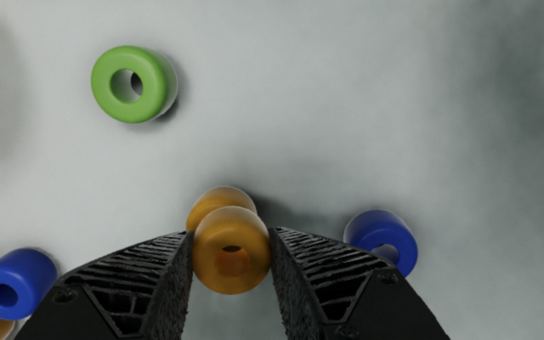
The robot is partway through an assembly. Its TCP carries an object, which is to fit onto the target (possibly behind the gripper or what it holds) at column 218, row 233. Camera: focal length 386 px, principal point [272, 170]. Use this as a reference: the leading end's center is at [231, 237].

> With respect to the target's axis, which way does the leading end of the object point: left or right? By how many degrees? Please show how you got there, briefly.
Leading end at [231, 237]
10 mm back along its center line: [231, 249]
If it were straight, that would be at [227, 250]
The difference has a component of 3.9 px right
At about 2.8 px/mm, that's 3.9 / 2.8 = 1.4 mm
Its back end leans asin(1.4 / 10) = 8° that way, so its leading end points left
Answer: Left, 8°

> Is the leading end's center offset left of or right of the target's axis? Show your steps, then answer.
Leading end at [231, 237], target at [218, 233]
Gap along the axis ≈ 3.2 mm
Pushed straight on, it lands at [232, 234]
Its miss has a component of 13.4 px right
Scale that way ≈ 2.57 px/mm
Offset = 13.4 / 2.57 = 5.2 mm
Answer: Right

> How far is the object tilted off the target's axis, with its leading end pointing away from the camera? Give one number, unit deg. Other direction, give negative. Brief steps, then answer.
Leading end at [231, 237]
10 mm back along its center line: [231, 249]
If it were straight, that would be at [227, 250]
The difference has a component of 2.1 px towards the camera
At about 2.49 px/mm, that's 2.1 / 2.49 = 0.8 mm
Its back end leans asin(0.8 / 10) = 5° that way, so its leading end points away from the camera
Answer: 5

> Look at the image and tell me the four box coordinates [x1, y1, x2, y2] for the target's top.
[185, 202, 251, 262]

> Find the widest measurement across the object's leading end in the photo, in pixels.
70 px

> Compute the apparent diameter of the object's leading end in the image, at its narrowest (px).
63 px

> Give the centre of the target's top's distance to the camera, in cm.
15.4 cm

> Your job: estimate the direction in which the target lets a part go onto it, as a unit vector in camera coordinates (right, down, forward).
[0.04, -0.29, 0.96]

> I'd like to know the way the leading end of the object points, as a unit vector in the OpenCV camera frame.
[-0.12, -0.26, 0.96]

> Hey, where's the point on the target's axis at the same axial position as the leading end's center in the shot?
[217, 236]
